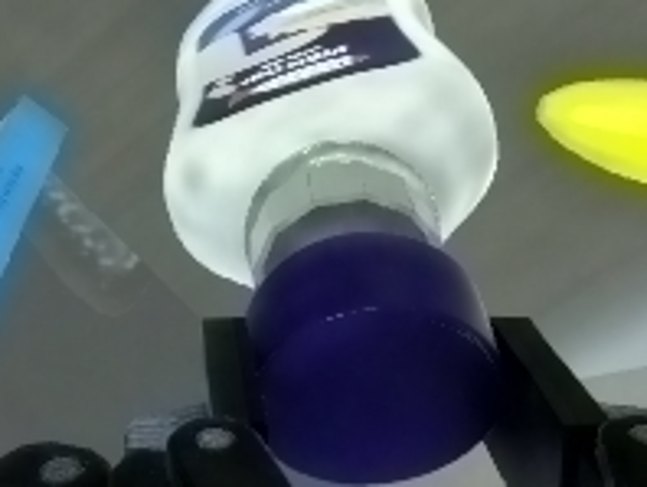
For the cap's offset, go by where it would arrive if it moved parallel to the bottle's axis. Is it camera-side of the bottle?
Yes.
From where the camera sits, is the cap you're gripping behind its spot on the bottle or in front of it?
In front
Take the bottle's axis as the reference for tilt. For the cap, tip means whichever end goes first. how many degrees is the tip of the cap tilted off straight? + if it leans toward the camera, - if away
+11°
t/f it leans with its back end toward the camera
false
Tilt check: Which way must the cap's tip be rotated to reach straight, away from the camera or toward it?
The tip must be rotated 11° away from the camera.
